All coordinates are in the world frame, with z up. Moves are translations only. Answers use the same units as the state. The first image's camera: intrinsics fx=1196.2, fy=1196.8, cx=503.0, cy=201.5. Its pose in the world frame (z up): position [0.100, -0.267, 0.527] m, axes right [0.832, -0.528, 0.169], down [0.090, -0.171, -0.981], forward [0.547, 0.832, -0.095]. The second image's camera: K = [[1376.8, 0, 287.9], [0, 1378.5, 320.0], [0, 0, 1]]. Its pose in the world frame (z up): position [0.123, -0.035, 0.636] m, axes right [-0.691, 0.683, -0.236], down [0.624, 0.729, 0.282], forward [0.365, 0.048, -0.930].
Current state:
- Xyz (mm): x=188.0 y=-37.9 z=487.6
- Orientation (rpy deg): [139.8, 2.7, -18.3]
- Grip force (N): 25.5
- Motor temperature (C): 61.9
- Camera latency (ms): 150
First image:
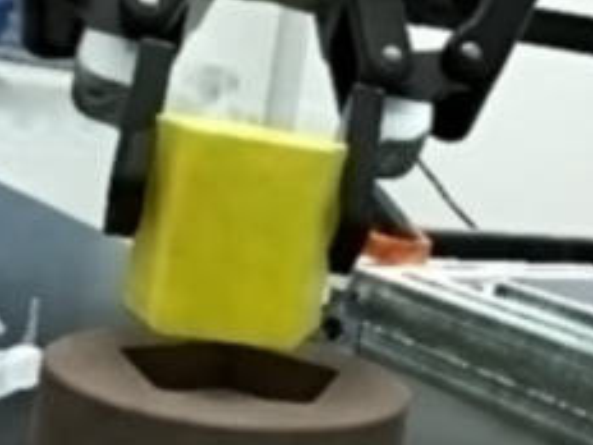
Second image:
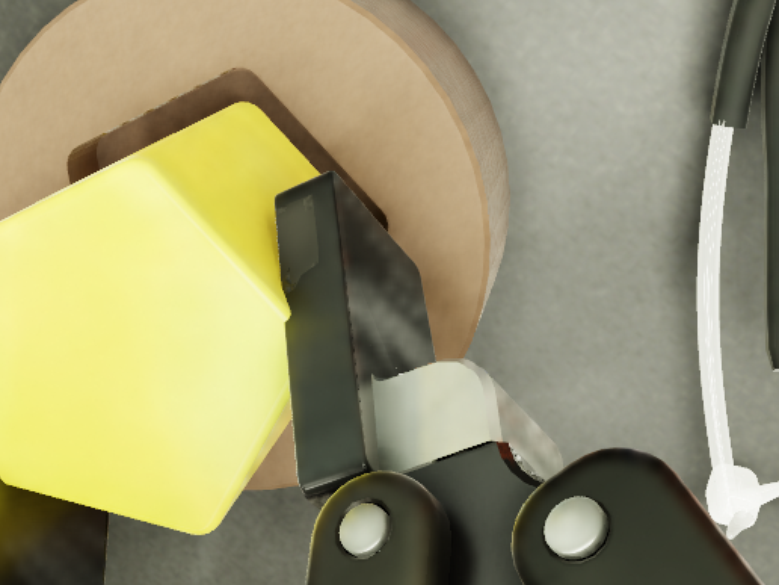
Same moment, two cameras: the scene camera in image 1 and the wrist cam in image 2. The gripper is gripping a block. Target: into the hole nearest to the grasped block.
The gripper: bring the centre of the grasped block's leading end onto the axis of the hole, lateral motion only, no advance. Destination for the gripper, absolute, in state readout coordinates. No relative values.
x=190.4 y=-40.9 z=487.6

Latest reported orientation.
[139.8, 2.7, -18.3]

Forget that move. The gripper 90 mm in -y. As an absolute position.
x=188.0 y=-127.9 z=487.6
